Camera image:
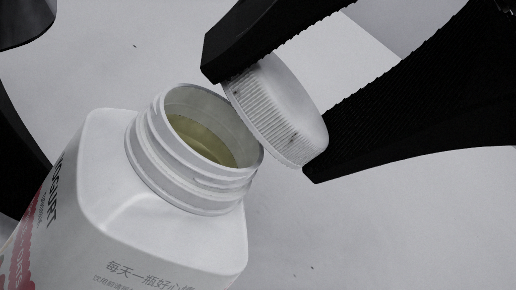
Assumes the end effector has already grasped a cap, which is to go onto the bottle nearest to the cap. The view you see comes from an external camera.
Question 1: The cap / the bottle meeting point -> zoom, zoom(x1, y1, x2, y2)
zoom(130, 0, 390, 260)
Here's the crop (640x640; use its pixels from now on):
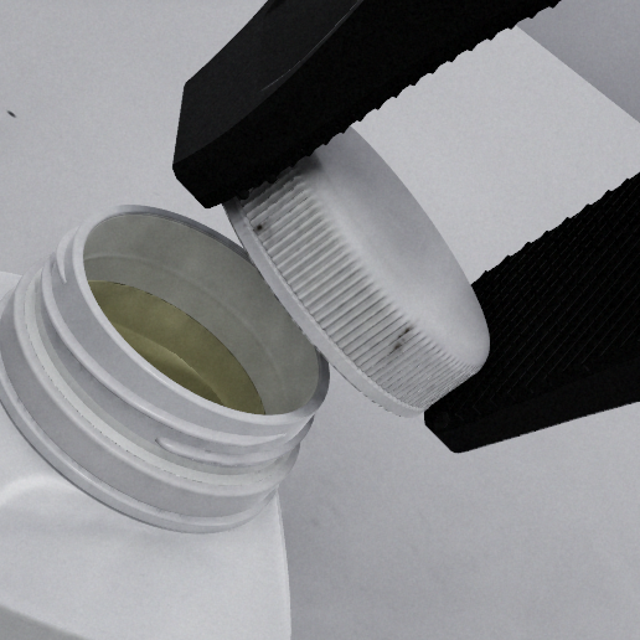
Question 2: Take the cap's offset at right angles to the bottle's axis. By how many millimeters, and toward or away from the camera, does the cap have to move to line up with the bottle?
7 mm toward the camera.
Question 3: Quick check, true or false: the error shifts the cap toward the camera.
False
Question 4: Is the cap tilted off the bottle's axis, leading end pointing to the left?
yes
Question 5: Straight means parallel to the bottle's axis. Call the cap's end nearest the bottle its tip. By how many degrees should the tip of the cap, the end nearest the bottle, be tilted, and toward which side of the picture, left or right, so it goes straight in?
14.8° to the right
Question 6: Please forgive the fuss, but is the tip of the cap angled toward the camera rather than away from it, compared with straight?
Yes
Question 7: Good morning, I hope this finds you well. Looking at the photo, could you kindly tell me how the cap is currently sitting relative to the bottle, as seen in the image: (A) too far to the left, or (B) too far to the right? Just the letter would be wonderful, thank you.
B
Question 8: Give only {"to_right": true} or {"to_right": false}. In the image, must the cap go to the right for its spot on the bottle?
{"to_right": false}
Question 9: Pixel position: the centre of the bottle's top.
(205, 309)
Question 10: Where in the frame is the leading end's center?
(319, 280)
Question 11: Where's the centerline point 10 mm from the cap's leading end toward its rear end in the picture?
(385, 230)
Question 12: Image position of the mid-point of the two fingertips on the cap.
(325, 268)
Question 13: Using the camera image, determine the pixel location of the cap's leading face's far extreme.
(337, 238)
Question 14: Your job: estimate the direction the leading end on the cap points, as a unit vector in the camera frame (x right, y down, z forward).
[-0.78, 0.57, 0.28]
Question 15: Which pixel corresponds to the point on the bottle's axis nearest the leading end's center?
(244, 258)
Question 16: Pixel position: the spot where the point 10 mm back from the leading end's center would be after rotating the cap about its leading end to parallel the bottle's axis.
(366, 220)
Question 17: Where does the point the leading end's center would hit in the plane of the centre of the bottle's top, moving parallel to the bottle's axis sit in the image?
(280, 329)
